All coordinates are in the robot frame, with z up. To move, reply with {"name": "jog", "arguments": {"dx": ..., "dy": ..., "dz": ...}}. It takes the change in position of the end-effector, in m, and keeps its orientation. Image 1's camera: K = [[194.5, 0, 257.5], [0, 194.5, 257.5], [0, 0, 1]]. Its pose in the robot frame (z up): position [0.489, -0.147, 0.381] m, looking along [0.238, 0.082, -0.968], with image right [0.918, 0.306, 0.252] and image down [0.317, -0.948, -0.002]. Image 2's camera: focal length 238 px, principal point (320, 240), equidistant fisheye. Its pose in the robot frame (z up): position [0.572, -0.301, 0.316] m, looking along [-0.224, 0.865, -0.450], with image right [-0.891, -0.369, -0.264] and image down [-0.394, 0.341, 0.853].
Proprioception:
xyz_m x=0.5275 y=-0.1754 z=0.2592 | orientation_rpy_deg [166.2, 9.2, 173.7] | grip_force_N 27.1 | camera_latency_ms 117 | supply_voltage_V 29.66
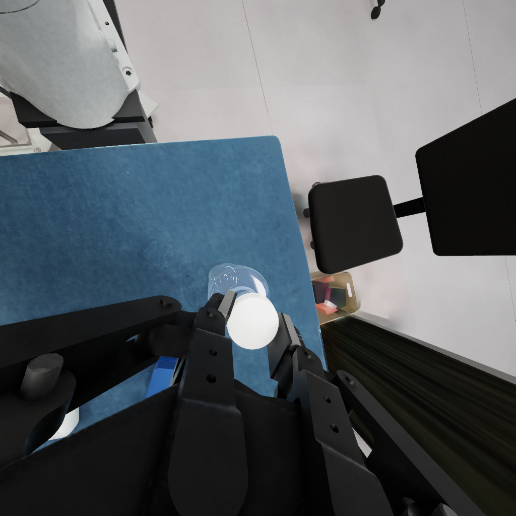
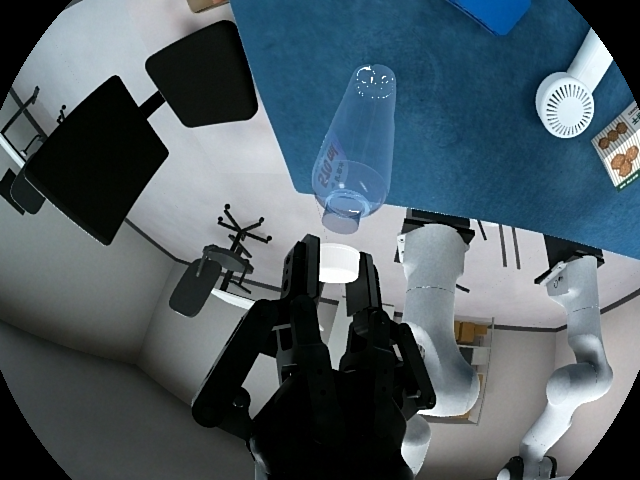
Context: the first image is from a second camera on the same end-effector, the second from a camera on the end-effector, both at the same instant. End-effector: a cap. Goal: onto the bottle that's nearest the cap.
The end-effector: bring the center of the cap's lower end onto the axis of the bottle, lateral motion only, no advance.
{"name": "jog", "arguments": {"dx": -0.0003, "dy": -0.0005, "dz": 0.0000}}
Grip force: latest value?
27.1 N
